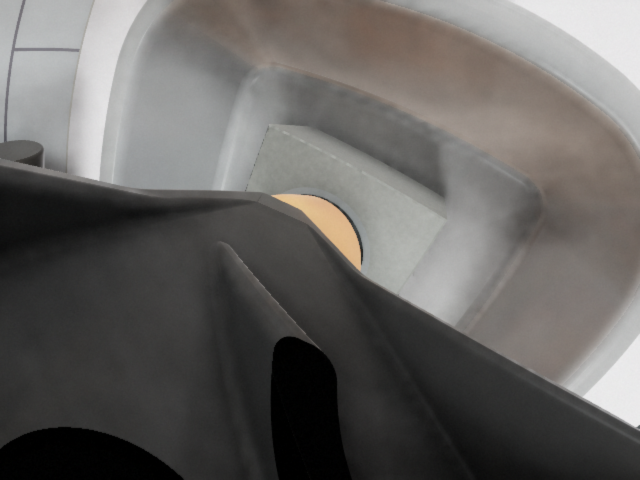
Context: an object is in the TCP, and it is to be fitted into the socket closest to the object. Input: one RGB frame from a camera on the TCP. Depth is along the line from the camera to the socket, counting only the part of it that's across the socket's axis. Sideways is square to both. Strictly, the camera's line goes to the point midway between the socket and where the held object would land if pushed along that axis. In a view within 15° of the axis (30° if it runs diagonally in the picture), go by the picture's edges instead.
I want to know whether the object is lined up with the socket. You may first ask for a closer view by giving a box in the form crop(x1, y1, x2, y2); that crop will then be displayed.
crop(200, 150, 440, 390)
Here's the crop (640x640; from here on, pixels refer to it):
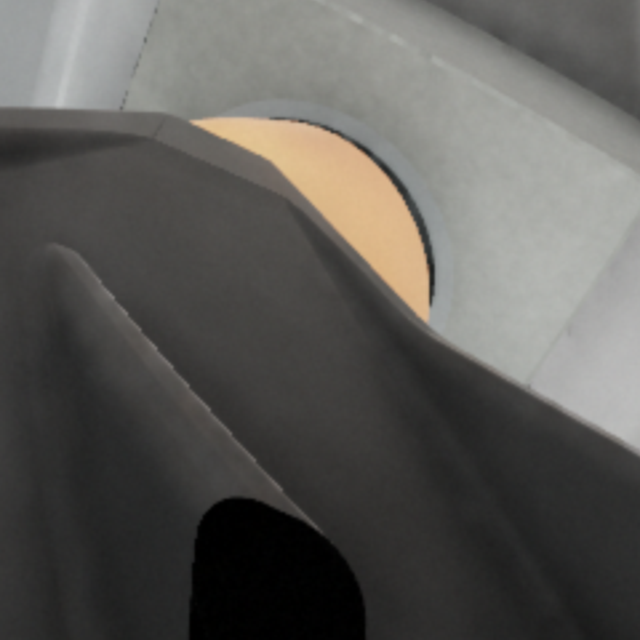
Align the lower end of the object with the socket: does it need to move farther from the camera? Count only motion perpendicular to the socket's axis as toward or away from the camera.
yes
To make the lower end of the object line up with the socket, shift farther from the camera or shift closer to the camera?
farther
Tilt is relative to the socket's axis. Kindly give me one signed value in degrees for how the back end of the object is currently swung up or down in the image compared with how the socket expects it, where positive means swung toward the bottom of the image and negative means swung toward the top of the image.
-11°
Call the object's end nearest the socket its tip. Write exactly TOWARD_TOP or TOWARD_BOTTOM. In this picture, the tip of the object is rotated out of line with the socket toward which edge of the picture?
TOWARD_BOTTOM
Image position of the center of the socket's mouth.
(292, 262)
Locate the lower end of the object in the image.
(277, 283)
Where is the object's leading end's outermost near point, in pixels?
(398, 185)
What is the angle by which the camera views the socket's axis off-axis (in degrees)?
31 degrees
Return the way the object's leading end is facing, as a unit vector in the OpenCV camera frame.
[0.43, -0.11, 0.89]
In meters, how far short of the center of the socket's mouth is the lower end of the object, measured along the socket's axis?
0.0126 m
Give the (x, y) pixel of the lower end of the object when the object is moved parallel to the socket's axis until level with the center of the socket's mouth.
(318, 248)
